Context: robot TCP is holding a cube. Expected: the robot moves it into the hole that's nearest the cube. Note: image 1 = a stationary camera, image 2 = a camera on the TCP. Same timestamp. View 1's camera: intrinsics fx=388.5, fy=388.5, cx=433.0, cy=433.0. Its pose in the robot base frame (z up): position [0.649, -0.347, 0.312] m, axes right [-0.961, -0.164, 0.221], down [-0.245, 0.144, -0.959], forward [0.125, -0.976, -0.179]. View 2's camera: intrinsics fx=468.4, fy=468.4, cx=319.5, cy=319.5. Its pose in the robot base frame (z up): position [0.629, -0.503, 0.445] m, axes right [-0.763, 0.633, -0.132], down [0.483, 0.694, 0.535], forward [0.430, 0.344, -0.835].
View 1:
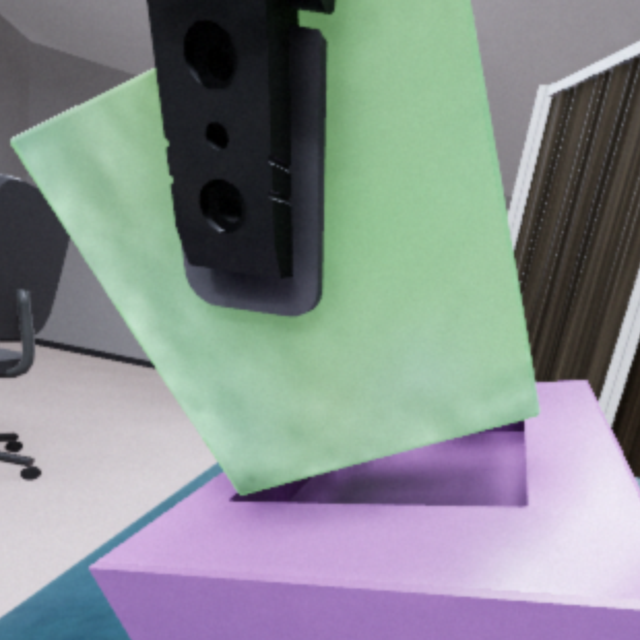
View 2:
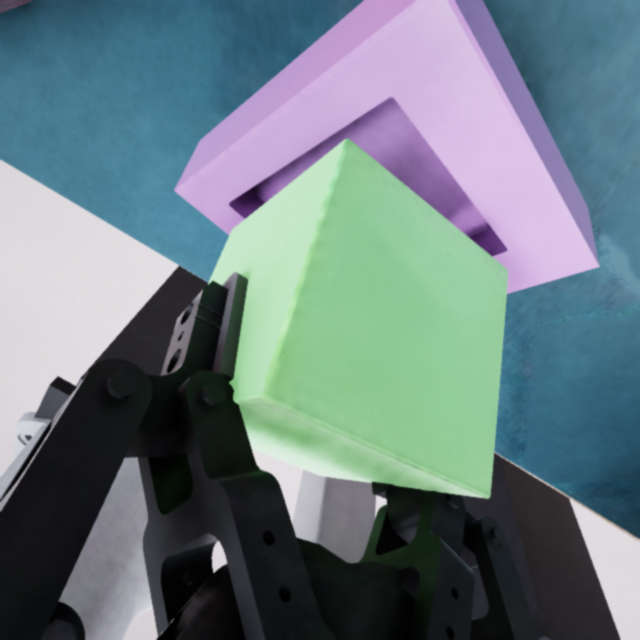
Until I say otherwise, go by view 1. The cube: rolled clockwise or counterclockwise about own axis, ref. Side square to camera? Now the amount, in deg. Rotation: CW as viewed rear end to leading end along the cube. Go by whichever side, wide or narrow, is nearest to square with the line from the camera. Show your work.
Across its leading end, its midline runs from (291, 436) to (515, 372)
Square to the camera, that would run from (283, 447) to (507, 366)
So it's rolled about 13° clockwise
=> clockwise, 13°
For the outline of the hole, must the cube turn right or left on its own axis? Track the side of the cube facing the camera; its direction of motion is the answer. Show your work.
Across its leading end, its midline runs from (291, 436) to (515, 372)
Matched to the hole, that would run from (299, 428) to (516, 378)
So it's rolled about 10° right
=> left
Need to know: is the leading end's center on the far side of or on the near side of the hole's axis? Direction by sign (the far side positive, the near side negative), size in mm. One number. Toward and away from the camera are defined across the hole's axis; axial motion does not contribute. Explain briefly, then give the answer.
View 1: leading end at (397, 405), hole at (403, 438)
View 2: leading end at (360, 247), hole at (365, 226)
Let g be the gap along the axis, d the offset away from view 1's camera, and s the offset to the right in view 1
s ≈ -0.2 mm
In view 1 it looks 9.5 mm out along the axis: 0.92 g + 0.39 d = 9.5
In view 2 it looks -0.5 mm across the axis (right is positive): -0.9 d + 0.44 s = -0.5
Solving: g = 10.1 mm, d = 0.5 mm
=> 0.5
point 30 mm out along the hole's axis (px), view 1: (386, 336)
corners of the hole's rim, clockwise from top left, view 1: (222, 501), (343, 404), (527, 394), (527, 507)
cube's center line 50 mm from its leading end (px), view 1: (329, 219)
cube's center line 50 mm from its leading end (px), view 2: (319, 383)
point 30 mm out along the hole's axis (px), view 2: (353, 293)
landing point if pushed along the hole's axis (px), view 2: (363, 226)
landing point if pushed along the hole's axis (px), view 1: (403, 437)
